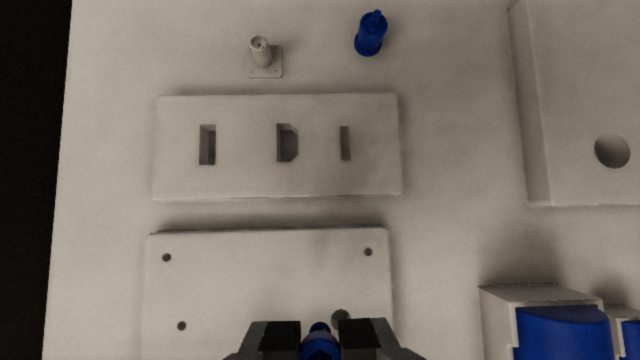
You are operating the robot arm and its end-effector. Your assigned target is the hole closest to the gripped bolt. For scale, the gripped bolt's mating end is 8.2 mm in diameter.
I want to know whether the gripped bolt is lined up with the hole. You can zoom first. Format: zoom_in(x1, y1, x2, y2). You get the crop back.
zoom_in(280, 260, 380, 360)
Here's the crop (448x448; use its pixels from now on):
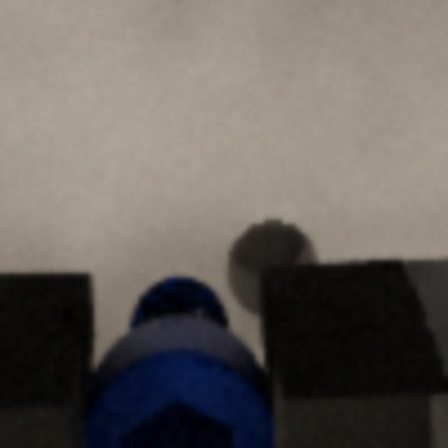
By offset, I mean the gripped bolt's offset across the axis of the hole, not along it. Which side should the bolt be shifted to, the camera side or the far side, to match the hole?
The far side, 4.0 mm.
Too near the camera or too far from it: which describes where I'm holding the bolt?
Too near the camera.
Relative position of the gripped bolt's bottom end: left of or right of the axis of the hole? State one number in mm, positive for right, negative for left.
-9.2
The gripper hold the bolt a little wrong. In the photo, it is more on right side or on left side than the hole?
Left side
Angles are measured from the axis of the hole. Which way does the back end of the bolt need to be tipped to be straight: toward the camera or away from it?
The back end needs to be tipped away from the camera.
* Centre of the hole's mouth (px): [273, 269]
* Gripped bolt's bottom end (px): [179, 329]
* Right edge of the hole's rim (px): [318, 262]
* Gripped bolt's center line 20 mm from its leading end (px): [179, 421]
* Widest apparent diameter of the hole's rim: 95 px
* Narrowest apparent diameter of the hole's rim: 89 px
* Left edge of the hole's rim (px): [228, 277]
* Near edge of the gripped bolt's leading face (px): [172, 274]
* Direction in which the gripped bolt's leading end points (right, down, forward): [0.00, 0.27, 0.96]
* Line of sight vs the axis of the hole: 23°
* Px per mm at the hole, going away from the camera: 10.7
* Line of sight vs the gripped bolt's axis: 15°
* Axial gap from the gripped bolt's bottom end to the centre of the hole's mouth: 17.6 mm
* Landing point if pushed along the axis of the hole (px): [175, 242]
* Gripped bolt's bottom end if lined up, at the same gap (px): [295, 361]
